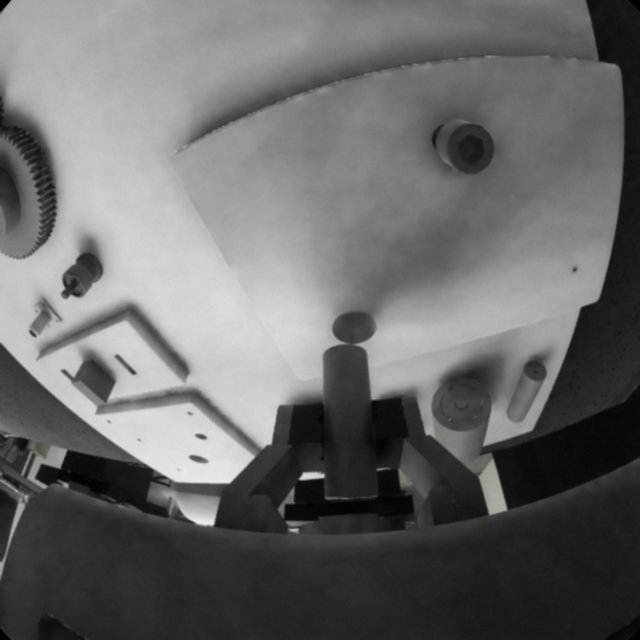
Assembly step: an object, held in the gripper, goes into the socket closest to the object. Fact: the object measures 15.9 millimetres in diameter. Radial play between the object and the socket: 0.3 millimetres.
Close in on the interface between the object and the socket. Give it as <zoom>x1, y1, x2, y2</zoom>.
<zoom>180, 260, 450, 530</zoom>
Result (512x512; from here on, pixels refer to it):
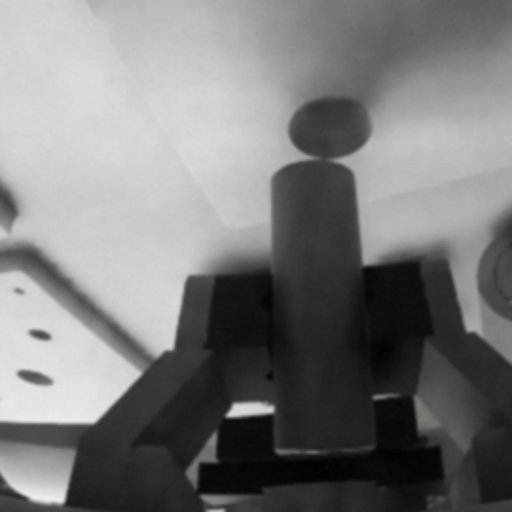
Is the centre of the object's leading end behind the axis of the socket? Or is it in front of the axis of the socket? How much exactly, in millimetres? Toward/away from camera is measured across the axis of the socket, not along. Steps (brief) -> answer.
Leading end at (312, 179), socket at (331, 129)
Gap along the axis ≈ 11.0 mm
Pushed straight in, it lands at (309, 138)
Its miss has a component of 7.0 px away from the viewer
Scale that way ≈ 3.62 px/mm
Offset = 7.0 / 3.62 = 1.9 mm
Answer: 1.9 mm behind
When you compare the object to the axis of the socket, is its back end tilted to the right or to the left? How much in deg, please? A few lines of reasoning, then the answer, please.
Leading end at (312, 179)
30 mm back along its center line: (320, 337)
If it were straight, that would be at (321, 321)
The difference has a component of 3.0 px to the left
At about 6.24 px/mm, that's 3.0 / 6.24 = 0.5 mm
Its back end leans asin(0.5 / 30) = 1° that way, so its leading end points to the right
Answer: 1° left
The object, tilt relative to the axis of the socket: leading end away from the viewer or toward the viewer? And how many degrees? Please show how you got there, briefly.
Leading end at (312, 179)
30 mm back along its center line: (320, 337)
If it were straight, that would be at (321, 321)
The difference has a component of 20.3 px away from the viewer
At about 2.77 px/mm, that's 20.3 / 2.77 = 7.3 mm
Its back end leans asin(7.3 / 30) = 14° that way, so its leading end points toward the viewer
Answer: 14° toward
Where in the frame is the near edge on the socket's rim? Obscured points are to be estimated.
(328, 96)
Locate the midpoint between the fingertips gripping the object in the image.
(319, 285)
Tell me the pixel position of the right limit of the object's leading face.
(354, 175)
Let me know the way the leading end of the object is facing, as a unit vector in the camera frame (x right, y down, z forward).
[-0.01, -0.83, 0.56]
